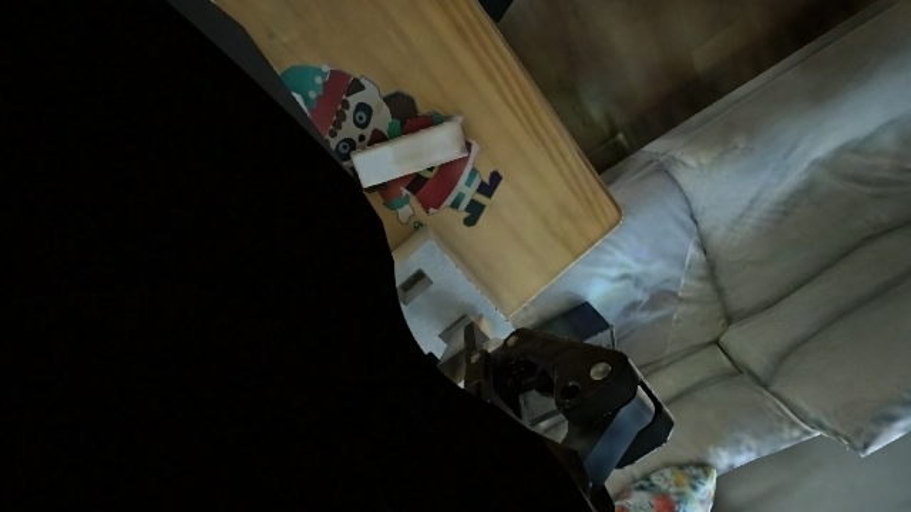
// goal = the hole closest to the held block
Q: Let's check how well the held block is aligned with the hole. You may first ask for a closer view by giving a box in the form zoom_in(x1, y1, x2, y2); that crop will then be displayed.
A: zoom_in(390, 280, 550, 440)
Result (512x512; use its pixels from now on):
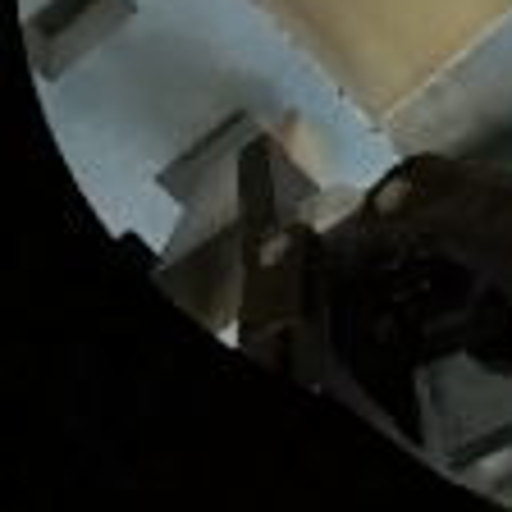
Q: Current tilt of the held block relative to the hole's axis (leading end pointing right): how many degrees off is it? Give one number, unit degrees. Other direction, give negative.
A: 11
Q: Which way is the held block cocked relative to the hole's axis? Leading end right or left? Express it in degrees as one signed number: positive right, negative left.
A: 11
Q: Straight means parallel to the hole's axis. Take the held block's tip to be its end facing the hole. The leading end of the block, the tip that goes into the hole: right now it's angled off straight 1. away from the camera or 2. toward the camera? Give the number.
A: 1
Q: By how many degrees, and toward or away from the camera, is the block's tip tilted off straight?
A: 22 degrees, away from the camera.
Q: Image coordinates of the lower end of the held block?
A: (268, 162)
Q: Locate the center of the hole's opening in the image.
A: (216, 163)
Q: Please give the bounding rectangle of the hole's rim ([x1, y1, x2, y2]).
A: [151, 106, 281, 217]
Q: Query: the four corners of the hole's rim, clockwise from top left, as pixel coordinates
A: (151, 178), (240, 106), (281, 147), (193, 217)
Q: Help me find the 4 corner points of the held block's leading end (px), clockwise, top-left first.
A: (205, 169), (295, 105), (333, 156), (242, 219)
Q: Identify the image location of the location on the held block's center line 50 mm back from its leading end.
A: (244, 230)
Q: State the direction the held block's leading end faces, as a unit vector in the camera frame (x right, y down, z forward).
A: [0.14, -0.04, 0.99]
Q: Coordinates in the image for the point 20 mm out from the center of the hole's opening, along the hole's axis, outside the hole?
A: (230, 212)
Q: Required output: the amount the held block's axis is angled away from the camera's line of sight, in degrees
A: 15°
